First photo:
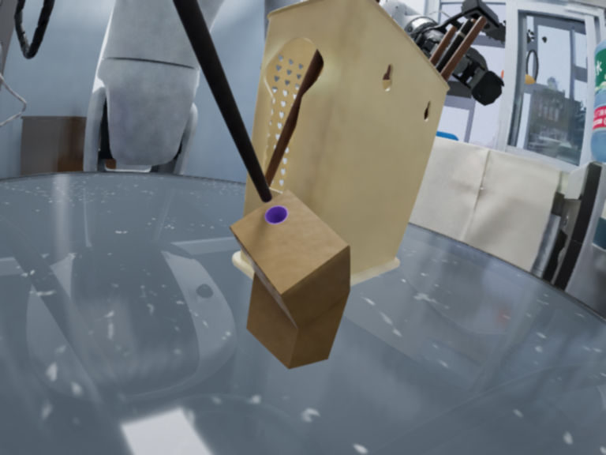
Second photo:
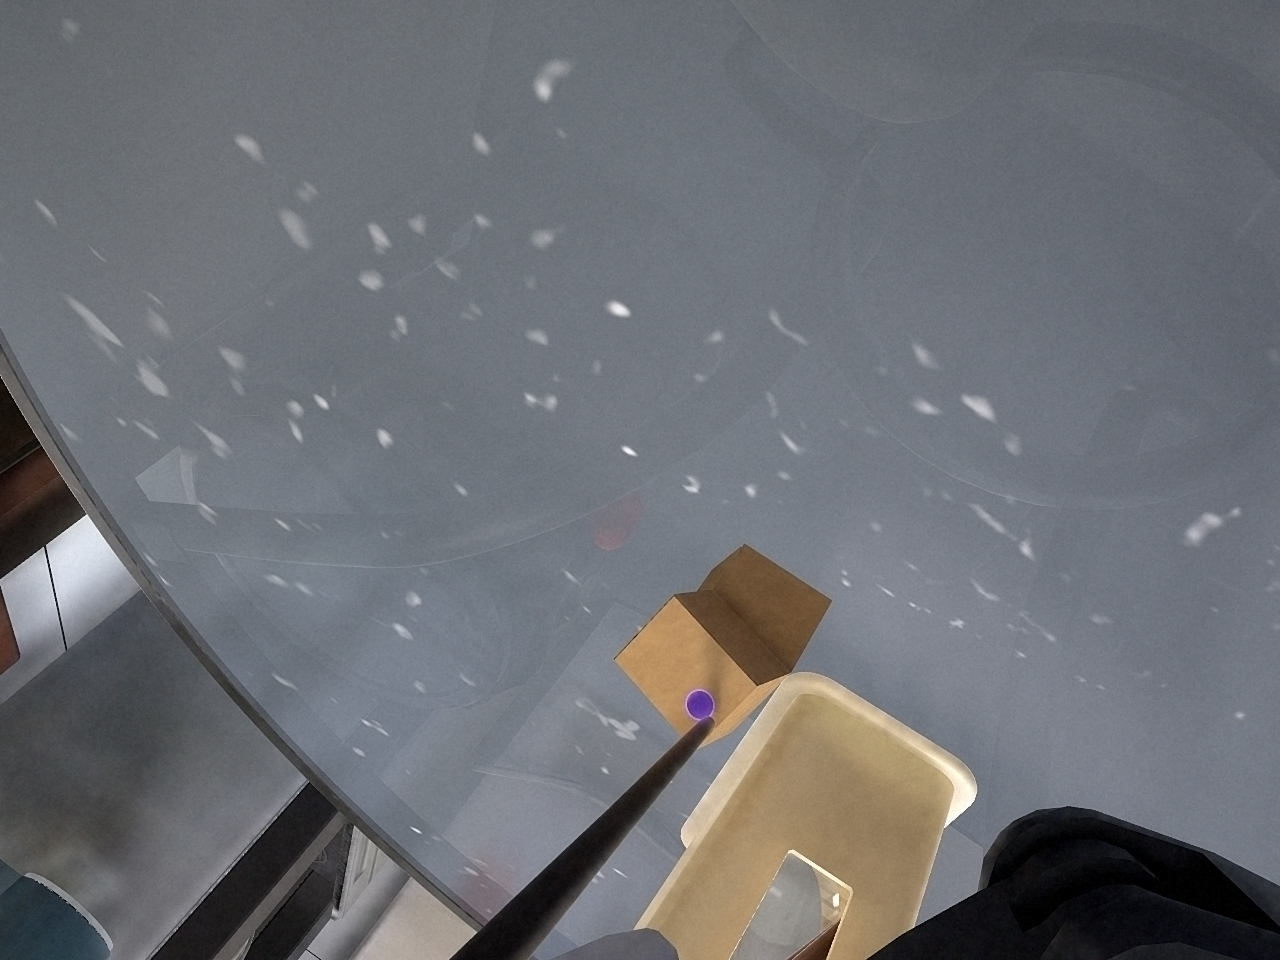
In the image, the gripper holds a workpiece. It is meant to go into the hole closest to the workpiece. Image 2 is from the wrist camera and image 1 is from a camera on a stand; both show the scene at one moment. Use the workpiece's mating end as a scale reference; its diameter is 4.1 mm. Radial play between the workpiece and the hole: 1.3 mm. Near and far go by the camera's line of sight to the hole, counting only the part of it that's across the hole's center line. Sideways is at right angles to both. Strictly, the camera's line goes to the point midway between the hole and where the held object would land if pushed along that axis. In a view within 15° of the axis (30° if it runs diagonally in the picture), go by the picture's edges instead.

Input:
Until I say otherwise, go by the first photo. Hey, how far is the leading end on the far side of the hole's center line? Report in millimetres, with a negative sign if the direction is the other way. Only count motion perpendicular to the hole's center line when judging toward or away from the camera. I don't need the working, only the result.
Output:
4.7
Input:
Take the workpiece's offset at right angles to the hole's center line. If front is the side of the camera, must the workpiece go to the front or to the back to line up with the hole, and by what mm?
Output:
To the front, 4.7 mm.
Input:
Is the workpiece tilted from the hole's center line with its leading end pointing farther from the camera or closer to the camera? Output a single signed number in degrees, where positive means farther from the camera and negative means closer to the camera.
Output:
-7
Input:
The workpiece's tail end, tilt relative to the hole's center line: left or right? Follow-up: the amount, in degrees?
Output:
4° left
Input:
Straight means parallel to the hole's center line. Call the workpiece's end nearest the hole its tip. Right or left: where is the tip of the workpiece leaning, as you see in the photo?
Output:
right
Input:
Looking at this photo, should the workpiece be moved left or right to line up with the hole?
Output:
It should be moved right.
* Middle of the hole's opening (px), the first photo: [276, 214]
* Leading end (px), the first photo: [267, 199]
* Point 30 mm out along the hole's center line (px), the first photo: [250, 134]
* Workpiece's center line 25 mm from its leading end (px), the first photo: [238, 131]
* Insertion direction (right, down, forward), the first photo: [0.14, 0.60, 0.79]
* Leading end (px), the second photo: [708, 722]
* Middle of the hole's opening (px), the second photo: [699, 704]
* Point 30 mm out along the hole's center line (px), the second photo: [653, 723]
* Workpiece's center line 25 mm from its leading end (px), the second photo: [683, 750]
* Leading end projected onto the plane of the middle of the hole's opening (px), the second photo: [712, 720]
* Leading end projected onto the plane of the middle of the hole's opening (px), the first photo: [269, 205]
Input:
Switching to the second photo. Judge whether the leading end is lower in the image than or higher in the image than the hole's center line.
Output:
Lower
